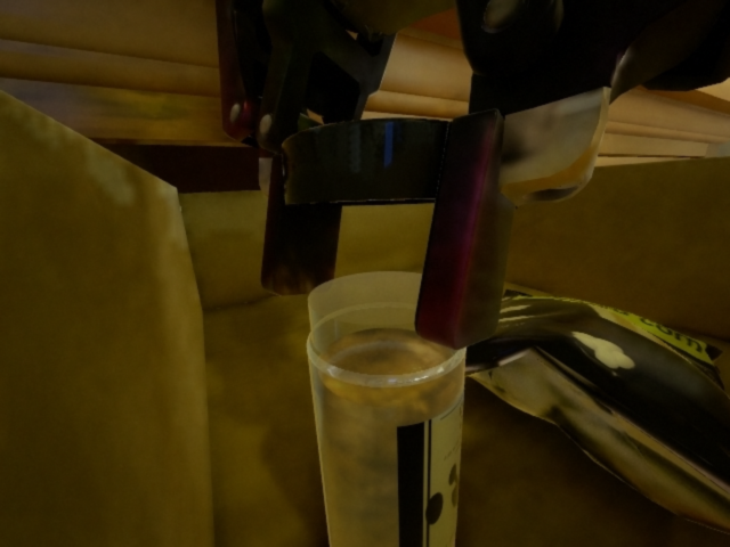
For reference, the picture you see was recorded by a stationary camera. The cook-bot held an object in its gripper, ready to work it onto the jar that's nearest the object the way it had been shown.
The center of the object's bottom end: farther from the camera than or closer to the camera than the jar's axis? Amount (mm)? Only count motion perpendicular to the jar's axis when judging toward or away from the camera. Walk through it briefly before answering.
Bottom at (381, 203), jar at (383, 290)
Gap along the axis ≈ 22.3 mm
Pushed straight on, it lands at (383, 291)
Its miss has a component of 0.5 px closer to the camera
Scale that way ≈ 1.33 px/mm
Offset = 0.5 / 1.33 = 0.4 mm
So: closer, 0.4 mm
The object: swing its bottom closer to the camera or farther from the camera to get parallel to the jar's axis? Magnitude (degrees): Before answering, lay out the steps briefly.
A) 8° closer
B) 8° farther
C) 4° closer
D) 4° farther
If it were straight, the object would be seen about 87° from end-on
It's seen about 91° from end-on
Its tail end leans 91 - 87 = 4° farther from the camera, so its bottom points closer to the camera
So: D
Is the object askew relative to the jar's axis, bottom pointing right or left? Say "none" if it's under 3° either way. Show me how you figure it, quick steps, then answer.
Bottom at (381, 203)
10 mm back along its center line: (381, 158)
If it were straight, that would be at (380, 158)
The difference has a component of 0.4 px right
At about 4.37 px/mm, that's 0.4 / 4.37 = 0.1 mm
Its tail end leans asin(0.1 / 10) = 1° that way, so its bottom points left
So: none
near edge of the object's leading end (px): (382, 199)
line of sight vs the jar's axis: 70°
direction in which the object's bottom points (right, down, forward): [0.03, 0.98, 0.21]
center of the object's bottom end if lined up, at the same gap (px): (381, 203)
